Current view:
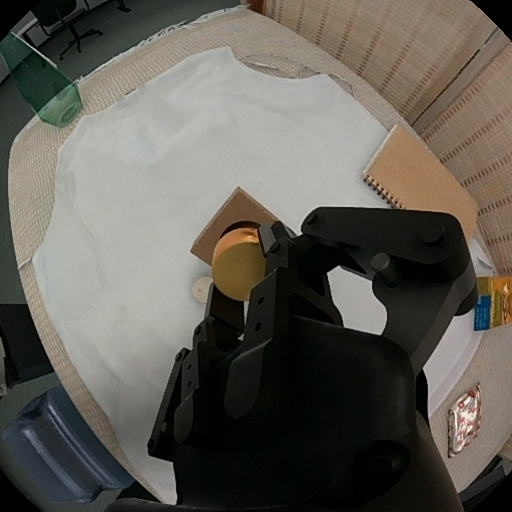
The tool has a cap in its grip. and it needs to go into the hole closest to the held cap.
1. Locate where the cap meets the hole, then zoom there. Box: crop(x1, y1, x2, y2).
crop(160, 160, 310, 310)
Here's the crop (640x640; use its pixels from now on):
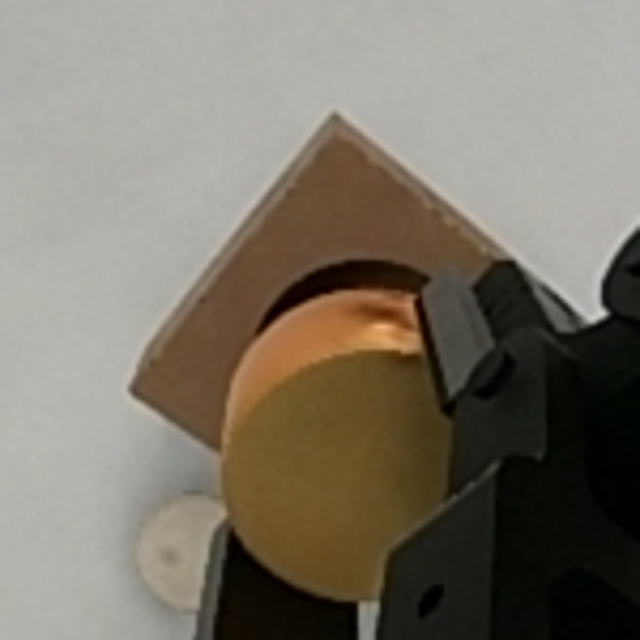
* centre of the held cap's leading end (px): (367, 420)
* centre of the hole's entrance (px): (364, 368)
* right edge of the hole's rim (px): (477, 355)
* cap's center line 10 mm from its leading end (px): (370, 453)
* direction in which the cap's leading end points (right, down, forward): [-0.09, -0.44, 0.89]
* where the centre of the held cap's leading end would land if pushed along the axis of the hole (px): (356, 331)
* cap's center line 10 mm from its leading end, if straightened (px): (370, 453)

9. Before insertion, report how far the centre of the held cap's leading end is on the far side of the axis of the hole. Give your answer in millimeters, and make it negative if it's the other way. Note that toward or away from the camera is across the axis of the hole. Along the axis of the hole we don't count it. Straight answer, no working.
-7.3

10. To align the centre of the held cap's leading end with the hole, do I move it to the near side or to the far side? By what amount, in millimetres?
far side, 7.3 mm
